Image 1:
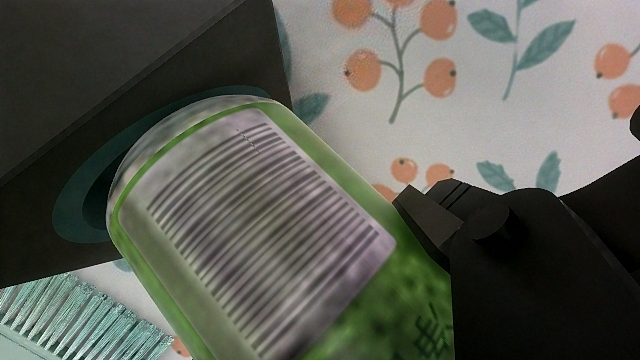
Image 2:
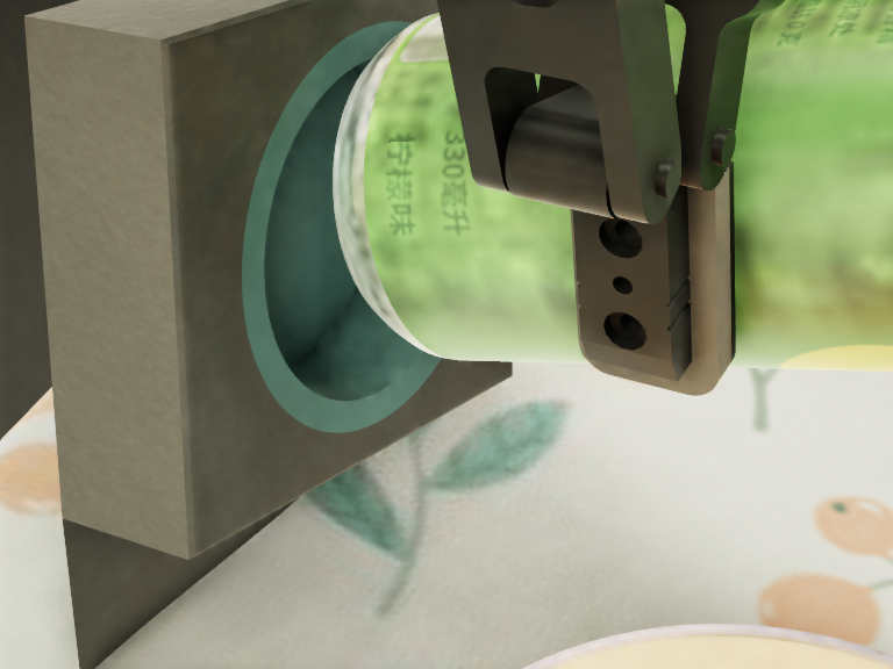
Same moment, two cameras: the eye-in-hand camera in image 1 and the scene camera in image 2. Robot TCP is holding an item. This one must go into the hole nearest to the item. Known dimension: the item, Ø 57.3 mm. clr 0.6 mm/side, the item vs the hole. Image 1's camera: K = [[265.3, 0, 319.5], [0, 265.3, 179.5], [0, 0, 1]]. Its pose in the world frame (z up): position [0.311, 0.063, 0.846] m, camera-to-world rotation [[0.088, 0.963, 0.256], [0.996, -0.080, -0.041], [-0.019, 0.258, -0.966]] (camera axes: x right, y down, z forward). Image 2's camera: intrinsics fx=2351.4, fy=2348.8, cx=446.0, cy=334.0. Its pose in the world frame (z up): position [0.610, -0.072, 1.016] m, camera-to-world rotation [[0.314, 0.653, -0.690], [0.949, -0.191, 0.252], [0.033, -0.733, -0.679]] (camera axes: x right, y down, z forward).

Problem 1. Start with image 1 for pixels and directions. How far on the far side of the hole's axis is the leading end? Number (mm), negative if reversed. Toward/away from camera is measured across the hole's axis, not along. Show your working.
Image 1: leading end at (206, 163), hole at (190, 169)
Image 2: leading end at (418, 186), hole at (375, 229)
Let g be the gap along the axis, d the offset away from image 1's camera, and s the offset to the right in image 1
s ≈ 4.4 mm
In image 1 it looks 1.3 mm out along the axis: 0.93 g + 0.38 d - 0.01 s = 1.3
In image 2 it looks -8.4 mm across the axis (down is positive): 0.98 d - 0.19 s = -8.4
Solving: g = 4.6 mm, d = -7.7 mm
=> -7.7
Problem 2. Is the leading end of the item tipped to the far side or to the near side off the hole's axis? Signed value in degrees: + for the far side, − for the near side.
11
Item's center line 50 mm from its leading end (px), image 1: (322, 295)
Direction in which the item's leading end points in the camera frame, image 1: [-0.69, -0.68, 0.24]
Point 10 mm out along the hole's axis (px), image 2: (424, 240)
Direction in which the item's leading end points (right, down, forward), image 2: [-0.83, -0.02, 0.56]
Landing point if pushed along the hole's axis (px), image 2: (395, 182)
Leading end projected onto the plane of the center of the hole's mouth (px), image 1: (196, 152)
